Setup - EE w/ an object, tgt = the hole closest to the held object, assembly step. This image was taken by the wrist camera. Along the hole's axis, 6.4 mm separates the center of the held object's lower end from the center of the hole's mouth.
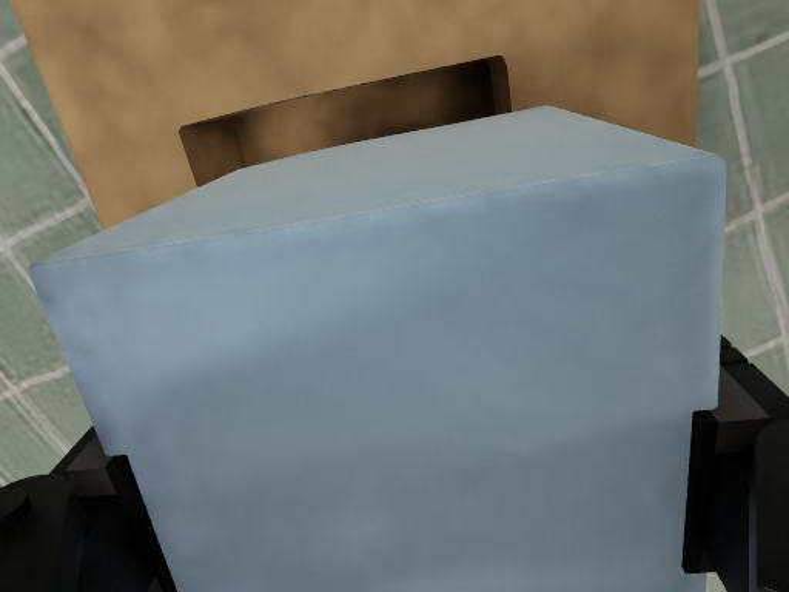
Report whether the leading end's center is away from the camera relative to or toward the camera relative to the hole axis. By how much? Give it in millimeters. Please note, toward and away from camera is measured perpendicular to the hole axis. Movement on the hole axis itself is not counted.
away, 4.3 mm
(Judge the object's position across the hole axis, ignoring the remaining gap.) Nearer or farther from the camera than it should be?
farther
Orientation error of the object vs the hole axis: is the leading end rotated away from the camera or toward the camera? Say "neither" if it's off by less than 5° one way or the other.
neither
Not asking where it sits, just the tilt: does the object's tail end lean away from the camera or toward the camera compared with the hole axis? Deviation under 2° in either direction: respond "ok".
ok
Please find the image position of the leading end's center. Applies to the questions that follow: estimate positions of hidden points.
(414, 291)
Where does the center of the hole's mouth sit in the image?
(370, 255)
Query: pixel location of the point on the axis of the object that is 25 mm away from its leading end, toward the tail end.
(411, 337)
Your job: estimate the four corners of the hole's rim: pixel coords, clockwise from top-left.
(175, 121), (506, 53), (537, 370), (267, 404)
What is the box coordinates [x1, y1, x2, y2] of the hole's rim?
[175, 53, 537, 404]
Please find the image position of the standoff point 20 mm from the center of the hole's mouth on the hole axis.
(359, 285)
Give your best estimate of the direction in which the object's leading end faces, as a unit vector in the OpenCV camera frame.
[0.06, -0.37, 0.93]
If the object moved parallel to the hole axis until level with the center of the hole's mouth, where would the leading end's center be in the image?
(415, 281)
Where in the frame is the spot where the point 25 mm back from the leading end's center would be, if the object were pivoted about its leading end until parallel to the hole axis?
(410, 339)
